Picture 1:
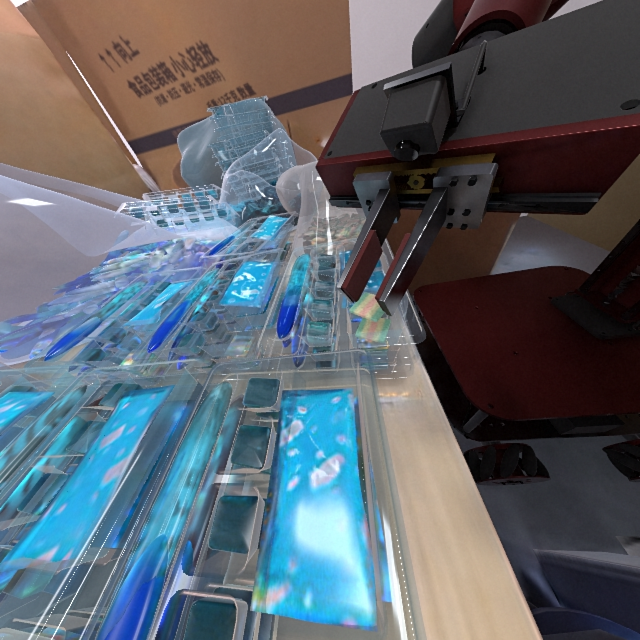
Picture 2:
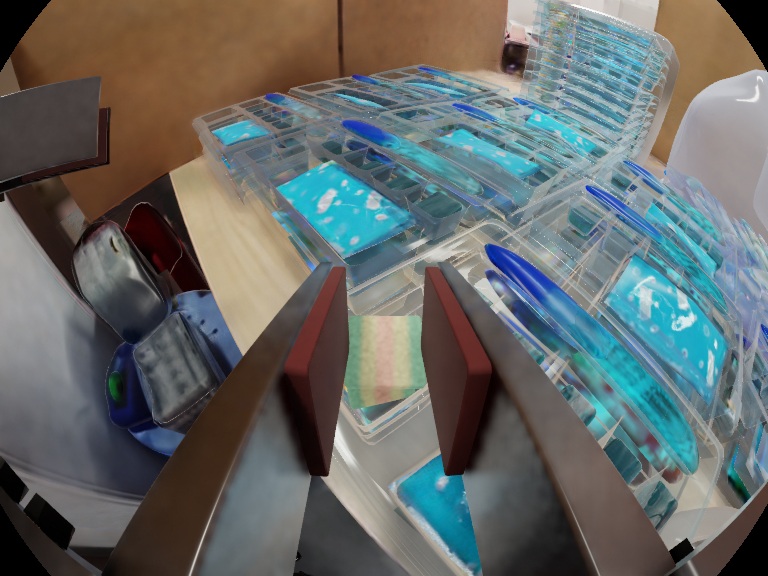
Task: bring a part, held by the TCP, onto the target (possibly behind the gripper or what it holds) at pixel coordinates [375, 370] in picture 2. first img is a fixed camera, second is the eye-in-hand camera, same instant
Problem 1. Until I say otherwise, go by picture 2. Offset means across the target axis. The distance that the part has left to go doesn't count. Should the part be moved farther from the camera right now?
Yes

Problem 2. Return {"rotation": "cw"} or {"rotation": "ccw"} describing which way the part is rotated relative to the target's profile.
{"rotation": "cw"}

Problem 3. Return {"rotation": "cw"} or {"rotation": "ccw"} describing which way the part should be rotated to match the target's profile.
{"rotation": "ccw"}

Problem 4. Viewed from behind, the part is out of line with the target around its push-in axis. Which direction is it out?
Clockwise

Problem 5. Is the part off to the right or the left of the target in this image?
The right
